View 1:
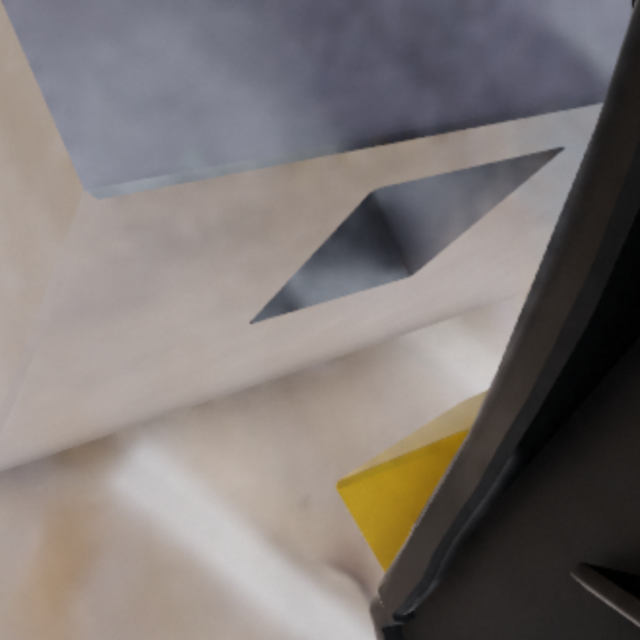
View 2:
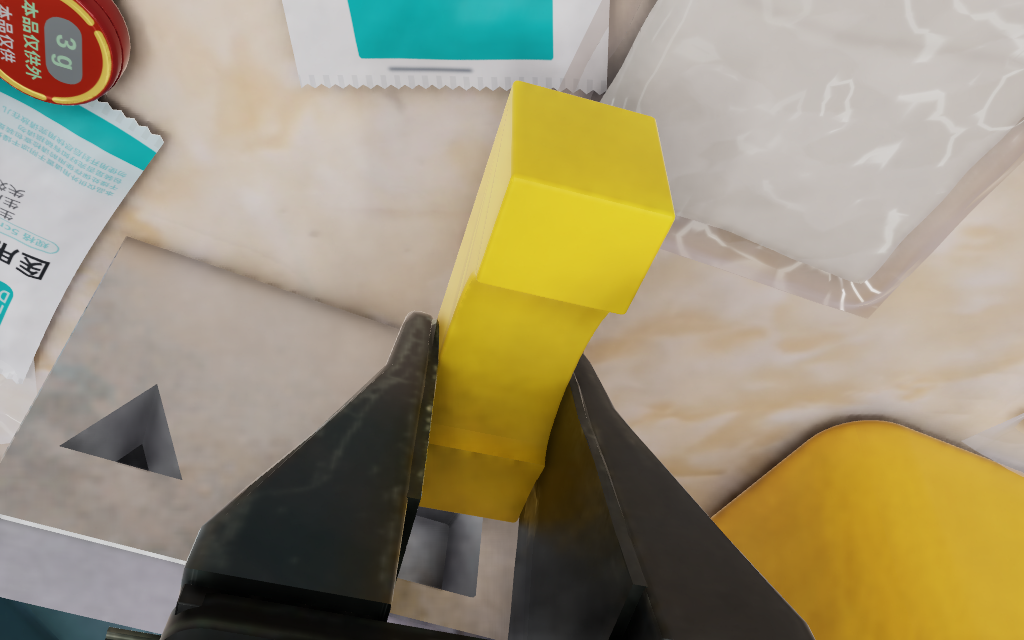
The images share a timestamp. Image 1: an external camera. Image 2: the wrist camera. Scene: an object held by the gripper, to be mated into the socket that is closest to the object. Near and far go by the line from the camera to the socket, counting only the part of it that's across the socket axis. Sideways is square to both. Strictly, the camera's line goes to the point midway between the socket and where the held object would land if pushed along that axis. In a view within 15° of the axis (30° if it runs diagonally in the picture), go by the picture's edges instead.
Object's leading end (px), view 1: (462, 413)
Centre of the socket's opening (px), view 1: (396, 241)
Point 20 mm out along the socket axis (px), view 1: (476, 403)
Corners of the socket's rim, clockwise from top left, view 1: (373, 188), (568, 145), (411, 276), (247, 325)
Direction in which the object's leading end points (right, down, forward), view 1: [-0.50, -0.86, 0.03]
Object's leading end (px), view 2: (461, 459)
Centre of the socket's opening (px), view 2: (424, 518)
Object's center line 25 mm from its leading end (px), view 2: (494, 377)
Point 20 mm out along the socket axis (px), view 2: (458, 470)
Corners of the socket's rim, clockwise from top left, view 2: (376, 443), (486, 477), (475, 598), (351, 565)
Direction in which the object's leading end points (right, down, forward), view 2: [-0.28, 0.69, 0.66]
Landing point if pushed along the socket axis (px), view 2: (426, 508)
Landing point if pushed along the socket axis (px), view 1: (383, 252)

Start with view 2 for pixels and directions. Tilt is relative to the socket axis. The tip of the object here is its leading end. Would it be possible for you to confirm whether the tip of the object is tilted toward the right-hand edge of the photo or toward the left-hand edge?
It is tilted toward the right-hand edge.

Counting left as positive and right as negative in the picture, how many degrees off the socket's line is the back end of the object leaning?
8°

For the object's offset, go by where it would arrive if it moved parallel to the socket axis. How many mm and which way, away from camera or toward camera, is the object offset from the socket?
2.4 mm away from the camera.

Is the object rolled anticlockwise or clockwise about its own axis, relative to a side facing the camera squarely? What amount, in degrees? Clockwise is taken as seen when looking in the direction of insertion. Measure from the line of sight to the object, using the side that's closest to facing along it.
15 deg anticlockwise

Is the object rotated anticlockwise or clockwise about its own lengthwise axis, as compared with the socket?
Anticlockwise

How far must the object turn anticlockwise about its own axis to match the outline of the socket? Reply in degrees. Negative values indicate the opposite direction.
-2

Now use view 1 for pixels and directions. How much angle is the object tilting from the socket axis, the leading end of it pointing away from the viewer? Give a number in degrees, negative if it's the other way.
-7

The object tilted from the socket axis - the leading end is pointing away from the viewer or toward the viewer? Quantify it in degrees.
7 deg toward
